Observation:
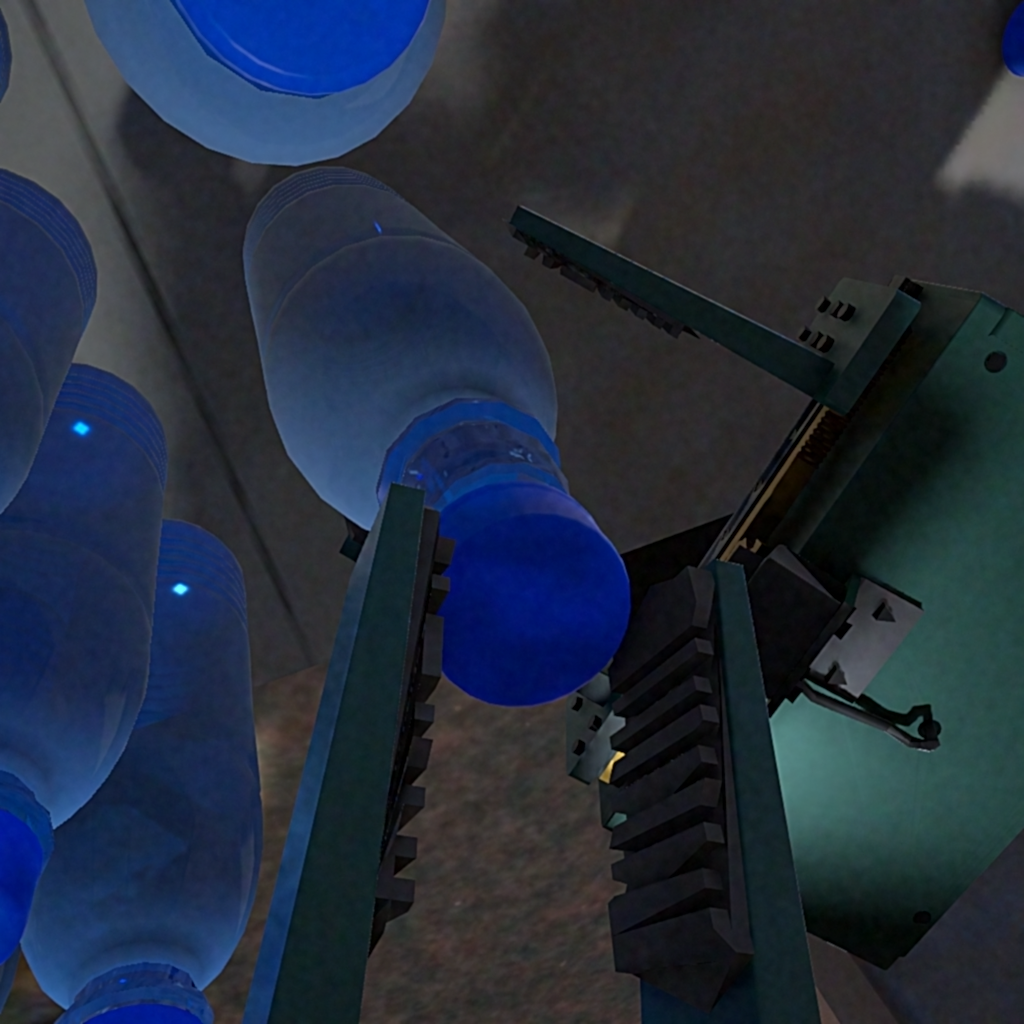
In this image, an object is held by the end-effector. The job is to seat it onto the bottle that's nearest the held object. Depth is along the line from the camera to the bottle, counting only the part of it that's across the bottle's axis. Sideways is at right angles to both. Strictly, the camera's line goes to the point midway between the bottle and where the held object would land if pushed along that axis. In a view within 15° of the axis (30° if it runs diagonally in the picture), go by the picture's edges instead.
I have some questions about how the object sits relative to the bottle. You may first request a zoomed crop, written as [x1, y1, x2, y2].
[280, 370, 660, 750]
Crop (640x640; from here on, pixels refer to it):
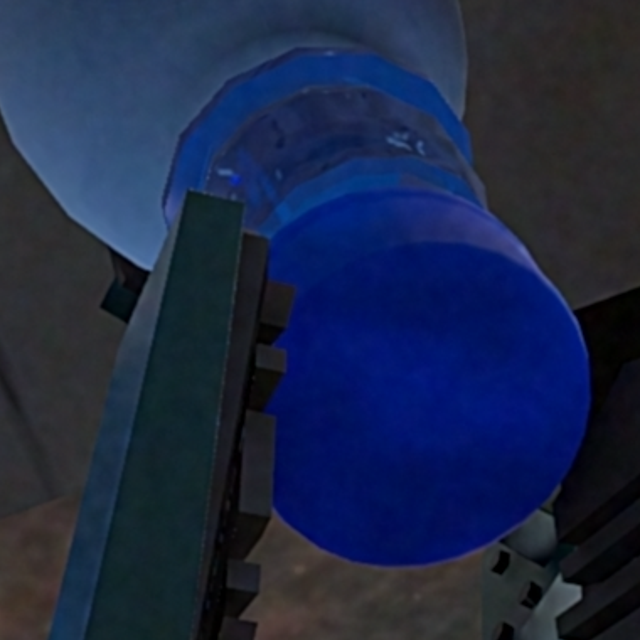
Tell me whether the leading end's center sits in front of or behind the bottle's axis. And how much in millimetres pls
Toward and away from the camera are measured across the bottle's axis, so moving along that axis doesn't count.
2.1 mm behind
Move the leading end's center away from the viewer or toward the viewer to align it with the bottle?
Toward
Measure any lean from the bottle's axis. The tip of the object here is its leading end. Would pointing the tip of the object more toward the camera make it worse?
No
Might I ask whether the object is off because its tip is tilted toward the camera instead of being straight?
No
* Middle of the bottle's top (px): (371, 279)
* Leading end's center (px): (385, 346)
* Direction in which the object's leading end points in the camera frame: [-0.24, -0.35, 0.91]
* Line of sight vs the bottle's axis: 34 degrees
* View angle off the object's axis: 29 degrees
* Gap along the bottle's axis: 6.9 mm
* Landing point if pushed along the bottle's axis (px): (362, 306)
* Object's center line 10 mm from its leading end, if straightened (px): (422, 411)
